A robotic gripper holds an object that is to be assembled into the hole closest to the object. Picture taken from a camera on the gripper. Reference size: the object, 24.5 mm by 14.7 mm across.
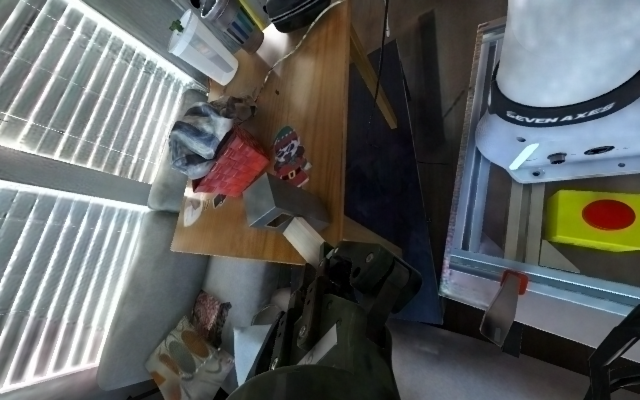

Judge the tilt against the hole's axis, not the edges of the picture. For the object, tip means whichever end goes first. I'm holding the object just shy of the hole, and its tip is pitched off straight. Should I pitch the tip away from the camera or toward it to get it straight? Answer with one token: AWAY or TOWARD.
TOWARD
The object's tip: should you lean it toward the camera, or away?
toward
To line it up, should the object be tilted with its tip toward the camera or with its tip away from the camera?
Tilt it 5° with its tip toward the camera.
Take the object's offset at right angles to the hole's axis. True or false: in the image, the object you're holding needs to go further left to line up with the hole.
True
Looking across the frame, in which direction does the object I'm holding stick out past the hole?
To the right.
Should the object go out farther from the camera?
No
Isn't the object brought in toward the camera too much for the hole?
No
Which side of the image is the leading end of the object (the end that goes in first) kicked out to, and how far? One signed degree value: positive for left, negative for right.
23°
